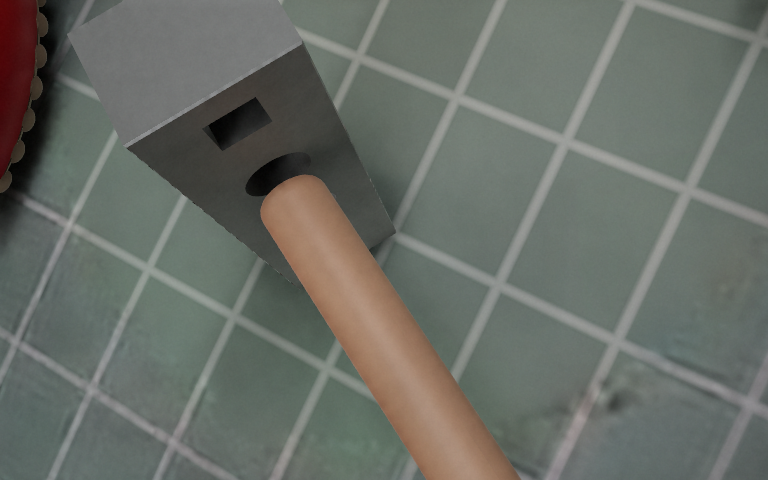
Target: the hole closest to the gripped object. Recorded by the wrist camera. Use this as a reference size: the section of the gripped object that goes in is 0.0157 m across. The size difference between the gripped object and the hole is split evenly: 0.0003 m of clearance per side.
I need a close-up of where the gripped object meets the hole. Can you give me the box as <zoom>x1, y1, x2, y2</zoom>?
<zoom>170, 30, 540, 400</zoom>
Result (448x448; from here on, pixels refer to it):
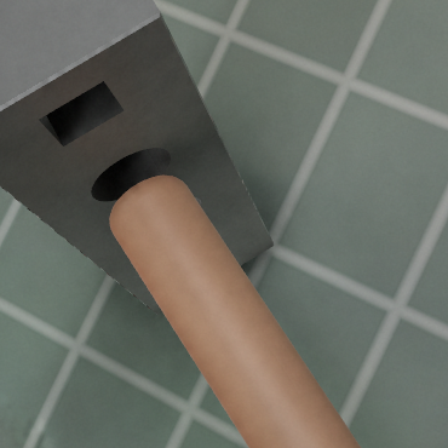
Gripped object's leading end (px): [140, 194]
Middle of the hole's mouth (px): [131, 175]
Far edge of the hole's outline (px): [140, 190]
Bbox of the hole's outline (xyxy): [91, 147, 170, 201]
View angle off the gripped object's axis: 68°
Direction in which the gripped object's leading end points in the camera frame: [-0.54, -0.80, 0.27]
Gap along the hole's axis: 5.9 mm
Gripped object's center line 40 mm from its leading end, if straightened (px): [248, 385]
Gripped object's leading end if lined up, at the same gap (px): [145, 200]
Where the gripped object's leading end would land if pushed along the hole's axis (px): [125, 168]

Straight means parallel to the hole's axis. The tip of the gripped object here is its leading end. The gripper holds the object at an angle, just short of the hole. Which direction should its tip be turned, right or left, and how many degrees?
Right, 3 degrees

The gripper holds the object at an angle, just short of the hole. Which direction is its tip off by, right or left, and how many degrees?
Left, 3 degrees

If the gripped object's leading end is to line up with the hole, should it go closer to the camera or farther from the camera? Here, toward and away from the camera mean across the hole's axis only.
Farther

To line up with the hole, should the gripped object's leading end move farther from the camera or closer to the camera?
Farther
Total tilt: 3°
